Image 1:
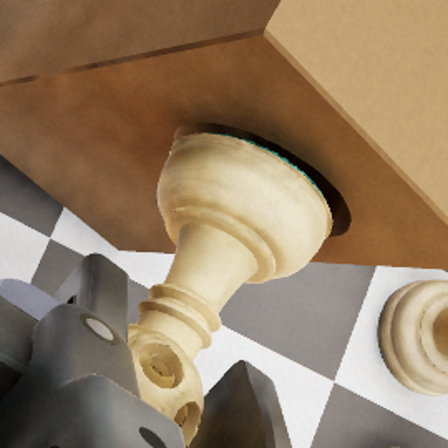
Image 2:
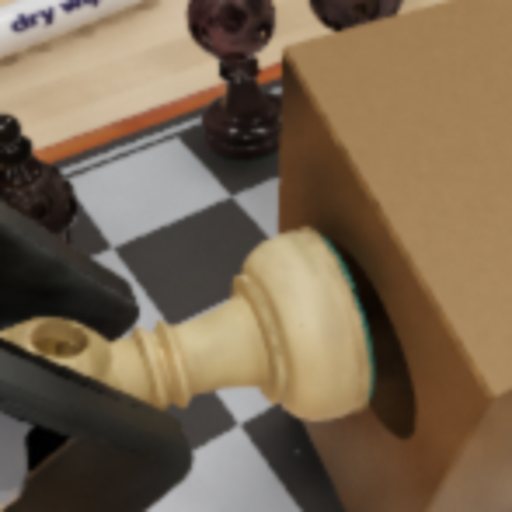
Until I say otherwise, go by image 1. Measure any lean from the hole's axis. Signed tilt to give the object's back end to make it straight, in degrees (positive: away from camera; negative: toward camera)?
+6°
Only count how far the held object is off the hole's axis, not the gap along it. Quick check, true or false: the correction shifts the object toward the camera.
False
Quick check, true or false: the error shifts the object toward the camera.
True
